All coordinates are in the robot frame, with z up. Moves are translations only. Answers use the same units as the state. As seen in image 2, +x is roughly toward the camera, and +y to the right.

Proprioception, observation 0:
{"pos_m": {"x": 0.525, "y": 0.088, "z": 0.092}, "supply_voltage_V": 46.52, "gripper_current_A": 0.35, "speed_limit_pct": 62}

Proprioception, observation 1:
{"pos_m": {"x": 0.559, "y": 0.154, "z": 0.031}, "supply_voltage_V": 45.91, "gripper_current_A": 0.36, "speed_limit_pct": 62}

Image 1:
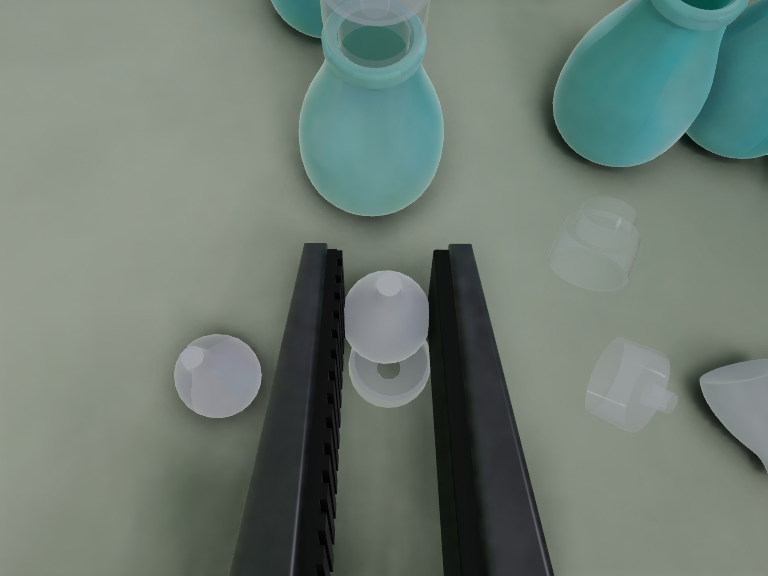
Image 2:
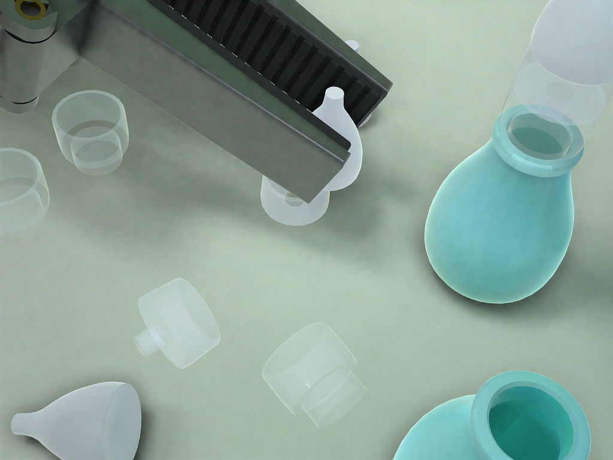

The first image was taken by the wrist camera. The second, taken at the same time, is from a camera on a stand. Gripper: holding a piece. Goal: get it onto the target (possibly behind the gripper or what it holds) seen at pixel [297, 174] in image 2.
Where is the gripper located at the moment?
{"x": 0.559, "y": 0.154, "z": 0.031}

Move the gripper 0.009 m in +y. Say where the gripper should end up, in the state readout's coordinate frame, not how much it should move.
{"x": 0.559, "y": 0.163, "z": 0.031}

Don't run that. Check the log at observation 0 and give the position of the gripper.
{"x": 0.525, "y": 0.088, "z": 0.092}

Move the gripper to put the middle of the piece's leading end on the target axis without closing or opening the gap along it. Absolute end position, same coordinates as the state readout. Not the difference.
{"x": 0.557, "y": 0.147, "z": 0.031}
